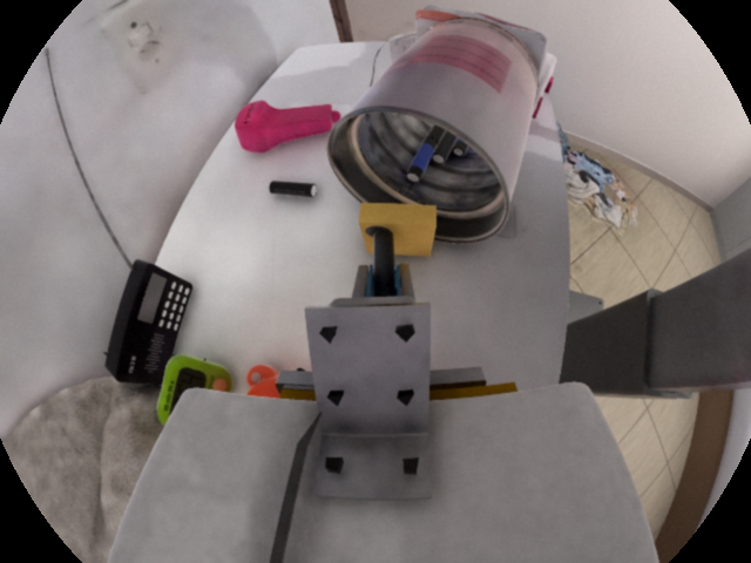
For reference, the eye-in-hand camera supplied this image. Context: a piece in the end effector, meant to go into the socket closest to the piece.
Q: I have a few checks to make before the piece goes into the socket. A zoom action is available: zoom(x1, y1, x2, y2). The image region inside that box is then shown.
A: zoom(320, 210, 440, 330)
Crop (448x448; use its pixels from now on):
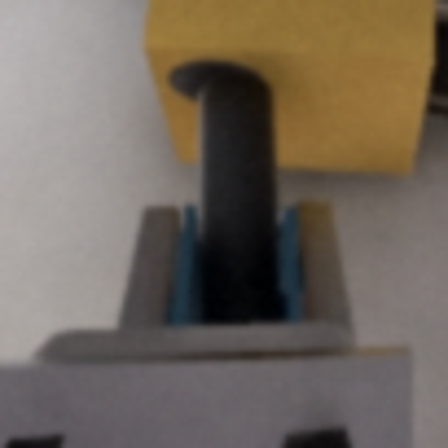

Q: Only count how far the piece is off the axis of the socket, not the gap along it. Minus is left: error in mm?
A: 3 mm

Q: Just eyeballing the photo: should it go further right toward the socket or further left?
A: It should go further left.

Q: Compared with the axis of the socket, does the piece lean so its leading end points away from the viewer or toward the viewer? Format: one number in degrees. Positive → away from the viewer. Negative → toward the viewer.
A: 8
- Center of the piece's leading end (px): (236, 88)
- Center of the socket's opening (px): (218, 83)
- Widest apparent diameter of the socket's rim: 83 px
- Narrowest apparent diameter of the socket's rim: 38 px
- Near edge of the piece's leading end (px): (238, 67)
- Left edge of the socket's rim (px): (176, 79)
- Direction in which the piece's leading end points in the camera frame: [-0.01, -0.91, 0.42]
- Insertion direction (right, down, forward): [0.09, -0.95, 0.30]
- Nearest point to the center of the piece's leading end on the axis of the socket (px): (217, 86)
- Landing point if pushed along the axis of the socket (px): (236, 85)
